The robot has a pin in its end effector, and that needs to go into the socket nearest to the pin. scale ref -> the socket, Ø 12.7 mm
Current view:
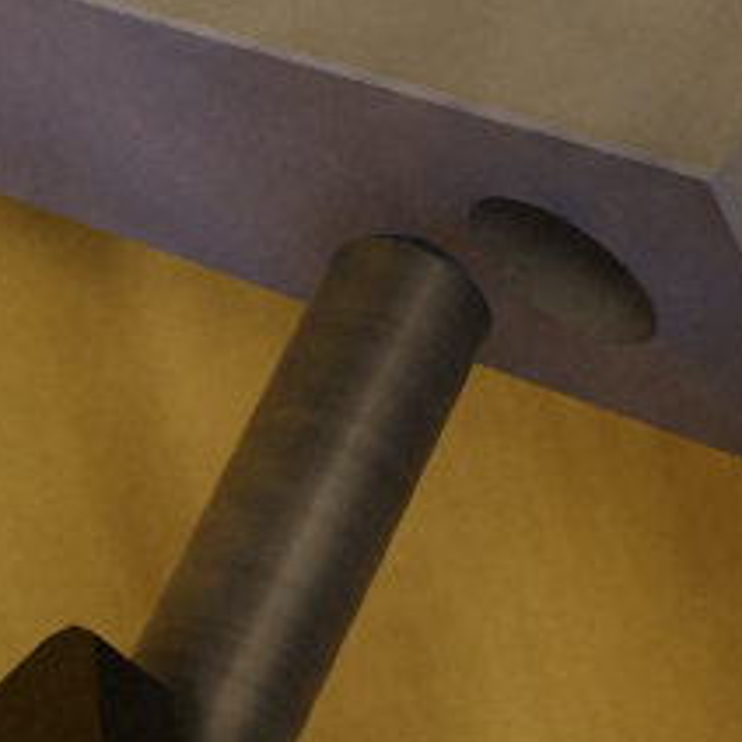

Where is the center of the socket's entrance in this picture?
[561, 271]

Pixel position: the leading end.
[420, 272]

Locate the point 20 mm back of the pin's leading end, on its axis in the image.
[281, 557]

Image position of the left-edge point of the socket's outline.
[471, 206]

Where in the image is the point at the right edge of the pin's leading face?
[497, 313]

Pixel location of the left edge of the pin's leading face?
[343, 230]

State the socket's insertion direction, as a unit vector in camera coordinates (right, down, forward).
[0.59, -0.72, 0.37]

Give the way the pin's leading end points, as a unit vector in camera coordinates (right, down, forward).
[0.43, -0.74, 0.51]

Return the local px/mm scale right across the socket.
17.5

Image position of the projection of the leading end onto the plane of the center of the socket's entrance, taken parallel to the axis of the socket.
[467, 209]

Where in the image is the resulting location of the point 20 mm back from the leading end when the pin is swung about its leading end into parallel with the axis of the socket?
[221, 541]

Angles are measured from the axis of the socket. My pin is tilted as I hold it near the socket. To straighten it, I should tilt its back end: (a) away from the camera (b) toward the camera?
a

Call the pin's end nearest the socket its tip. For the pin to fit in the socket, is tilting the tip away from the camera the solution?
No

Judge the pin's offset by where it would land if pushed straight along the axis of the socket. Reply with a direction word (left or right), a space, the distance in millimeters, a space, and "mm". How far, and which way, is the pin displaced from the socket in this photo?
left 6.5 mm

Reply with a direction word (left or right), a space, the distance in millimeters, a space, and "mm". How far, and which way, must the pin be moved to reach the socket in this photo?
right 6.5 mm

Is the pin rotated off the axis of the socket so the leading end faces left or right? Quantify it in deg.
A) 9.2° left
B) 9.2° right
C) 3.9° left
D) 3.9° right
A

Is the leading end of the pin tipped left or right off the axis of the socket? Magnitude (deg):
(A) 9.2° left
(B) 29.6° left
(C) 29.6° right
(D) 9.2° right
A
